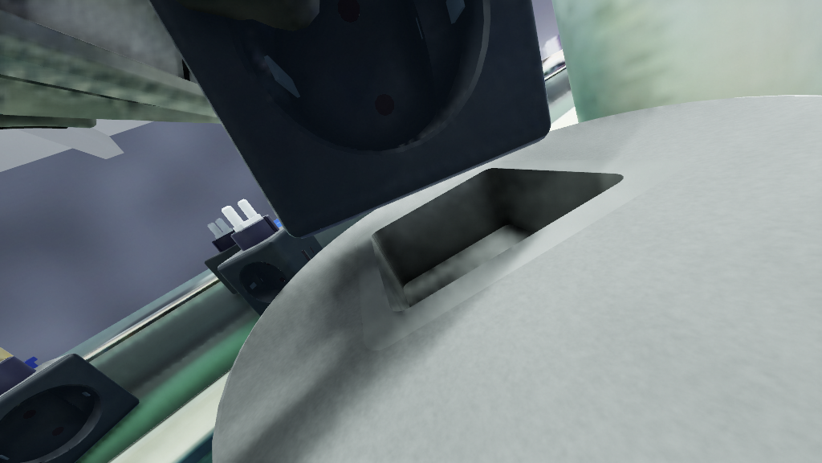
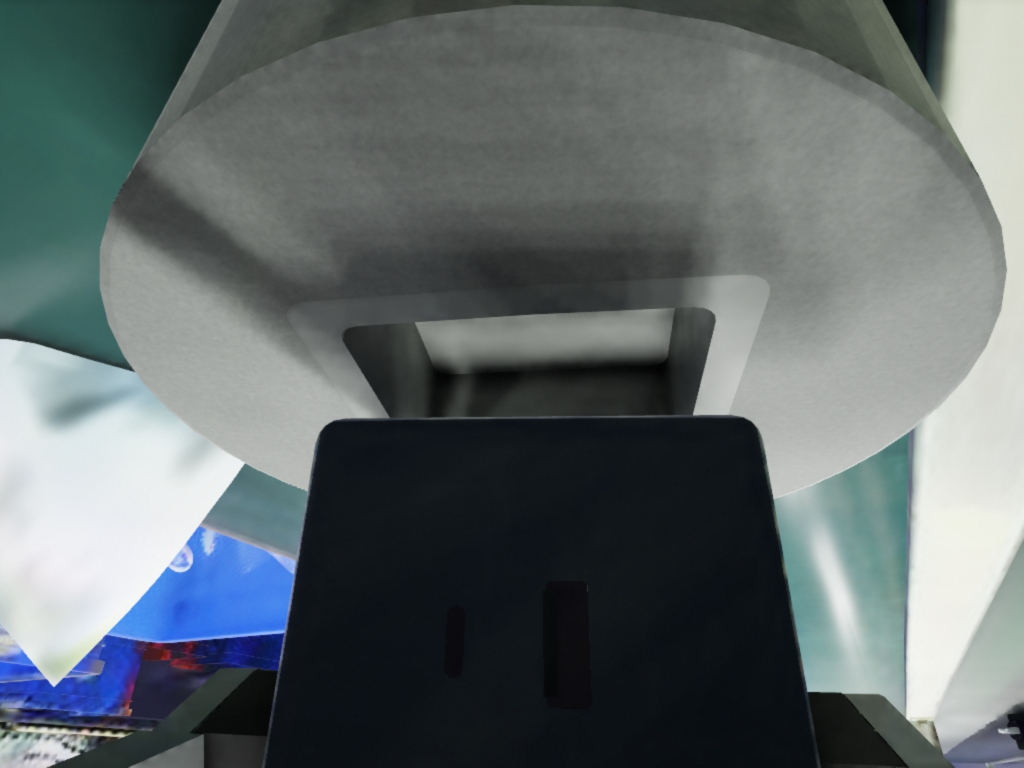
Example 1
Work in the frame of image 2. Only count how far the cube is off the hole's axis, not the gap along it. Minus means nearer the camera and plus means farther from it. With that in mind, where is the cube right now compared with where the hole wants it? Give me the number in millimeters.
-9.6 mm

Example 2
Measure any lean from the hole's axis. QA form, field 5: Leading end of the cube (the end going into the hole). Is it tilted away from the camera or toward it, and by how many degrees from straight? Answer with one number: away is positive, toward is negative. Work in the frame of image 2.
-6°

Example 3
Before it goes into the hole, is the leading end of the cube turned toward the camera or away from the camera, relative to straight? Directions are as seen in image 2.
toward

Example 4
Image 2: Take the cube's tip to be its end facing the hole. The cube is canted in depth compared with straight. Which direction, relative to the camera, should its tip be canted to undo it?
Away from the camera
